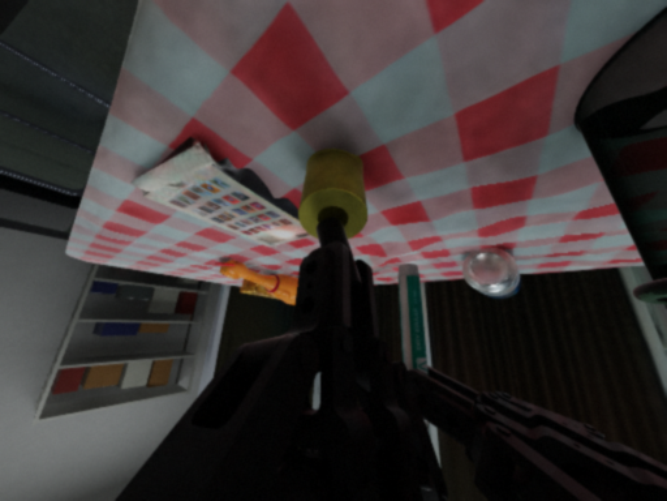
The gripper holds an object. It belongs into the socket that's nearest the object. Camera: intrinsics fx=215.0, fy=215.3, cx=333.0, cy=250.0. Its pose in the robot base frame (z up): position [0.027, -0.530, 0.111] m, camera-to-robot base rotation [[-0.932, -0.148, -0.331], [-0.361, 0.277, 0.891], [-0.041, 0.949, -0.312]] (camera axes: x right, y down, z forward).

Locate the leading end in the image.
[329, 227]
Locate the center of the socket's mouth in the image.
[332, 218]
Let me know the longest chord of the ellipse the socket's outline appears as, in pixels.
31 px
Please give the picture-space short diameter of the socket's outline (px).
24 px
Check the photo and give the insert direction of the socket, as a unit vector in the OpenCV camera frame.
[0.02, -0.77, 0.64]
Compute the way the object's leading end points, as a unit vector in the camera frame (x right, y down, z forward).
[-0.21, -0.72, 0.66]
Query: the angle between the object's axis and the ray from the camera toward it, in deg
43 deg
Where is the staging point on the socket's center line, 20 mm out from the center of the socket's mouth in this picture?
[332, 243]
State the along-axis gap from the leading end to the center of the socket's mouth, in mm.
7.1 mm
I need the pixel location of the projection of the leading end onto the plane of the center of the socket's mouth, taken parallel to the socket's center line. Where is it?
[329, 219]
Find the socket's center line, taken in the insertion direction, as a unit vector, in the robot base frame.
[-0.12, 0.35, -0.93]
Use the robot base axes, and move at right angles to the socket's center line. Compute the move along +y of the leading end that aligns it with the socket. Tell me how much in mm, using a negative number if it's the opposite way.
-1.3
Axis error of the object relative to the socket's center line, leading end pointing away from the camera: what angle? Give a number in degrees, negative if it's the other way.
3
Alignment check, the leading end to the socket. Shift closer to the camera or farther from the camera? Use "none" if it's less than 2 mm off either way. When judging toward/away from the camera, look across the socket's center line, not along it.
none
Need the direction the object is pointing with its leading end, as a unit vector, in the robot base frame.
[0.08, 0.46, -0.88]
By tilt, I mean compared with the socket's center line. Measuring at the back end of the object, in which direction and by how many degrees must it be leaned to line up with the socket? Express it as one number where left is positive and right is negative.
+13°
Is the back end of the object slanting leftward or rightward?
It slants rightward.
